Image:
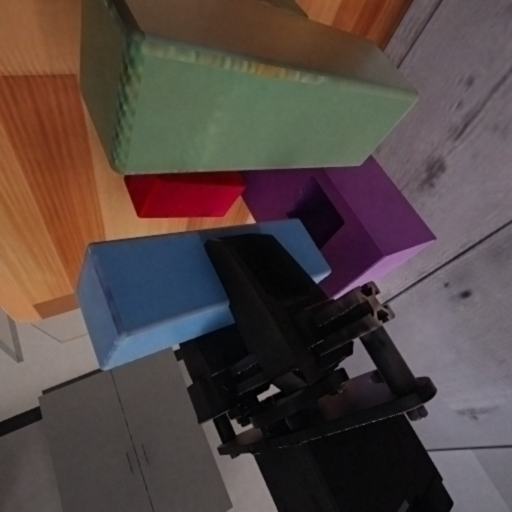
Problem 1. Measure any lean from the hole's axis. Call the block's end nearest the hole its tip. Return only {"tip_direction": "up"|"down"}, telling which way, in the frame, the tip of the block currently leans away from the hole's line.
{"tip_direction": "down"}
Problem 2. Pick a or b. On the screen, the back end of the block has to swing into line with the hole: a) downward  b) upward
a
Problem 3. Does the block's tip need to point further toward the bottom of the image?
No
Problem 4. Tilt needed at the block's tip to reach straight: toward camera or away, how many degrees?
Toward, 9°
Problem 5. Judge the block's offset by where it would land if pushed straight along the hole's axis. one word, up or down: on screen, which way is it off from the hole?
down
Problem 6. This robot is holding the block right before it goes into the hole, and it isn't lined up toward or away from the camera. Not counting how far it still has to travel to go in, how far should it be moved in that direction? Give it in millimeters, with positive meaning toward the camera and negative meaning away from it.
-4.1 mm
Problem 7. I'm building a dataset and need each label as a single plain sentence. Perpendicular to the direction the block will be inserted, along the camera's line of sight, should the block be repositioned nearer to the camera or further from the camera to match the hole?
It should be repositioned further from the camera.
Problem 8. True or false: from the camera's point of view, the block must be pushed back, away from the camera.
True
